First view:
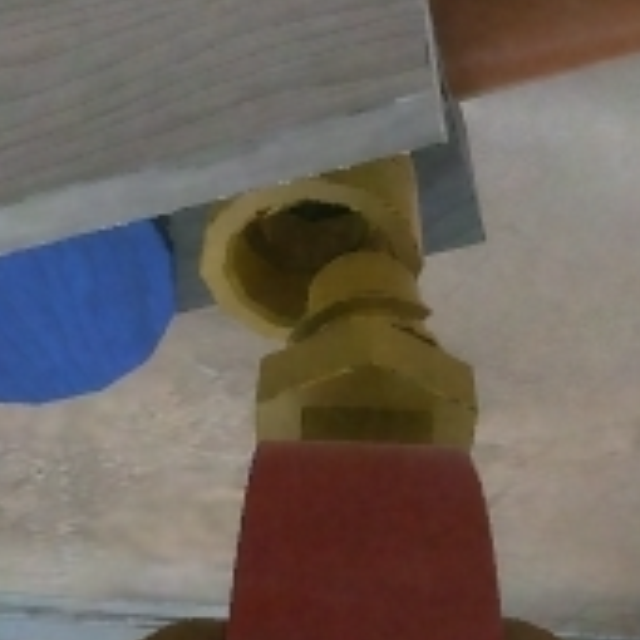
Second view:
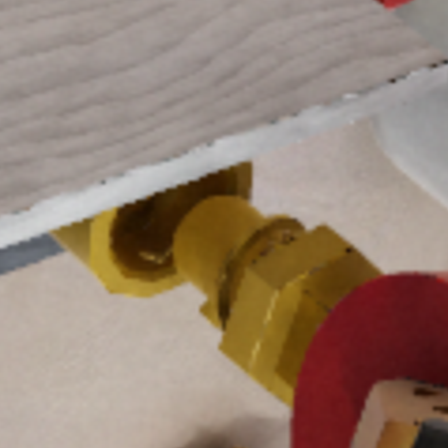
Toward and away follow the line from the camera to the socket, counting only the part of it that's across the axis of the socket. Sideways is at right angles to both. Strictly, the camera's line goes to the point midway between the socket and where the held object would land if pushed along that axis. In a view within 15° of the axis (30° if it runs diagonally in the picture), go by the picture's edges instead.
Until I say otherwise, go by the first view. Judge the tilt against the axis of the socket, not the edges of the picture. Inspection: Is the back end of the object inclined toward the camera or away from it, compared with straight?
The back end is inclined 3° toward the camera.
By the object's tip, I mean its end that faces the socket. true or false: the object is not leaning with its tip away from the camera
false
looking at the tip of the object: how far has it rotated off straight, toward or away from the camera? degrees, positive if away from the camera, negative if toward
+3°
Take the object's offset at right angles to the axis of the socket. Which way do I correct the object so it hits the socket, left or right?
left
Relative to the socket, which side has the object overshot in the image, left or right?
Right
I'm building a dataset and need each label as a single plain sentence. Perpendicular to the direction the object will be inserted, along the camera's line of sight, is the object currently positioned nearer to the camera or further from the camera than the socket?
It is positioned further from the camera.
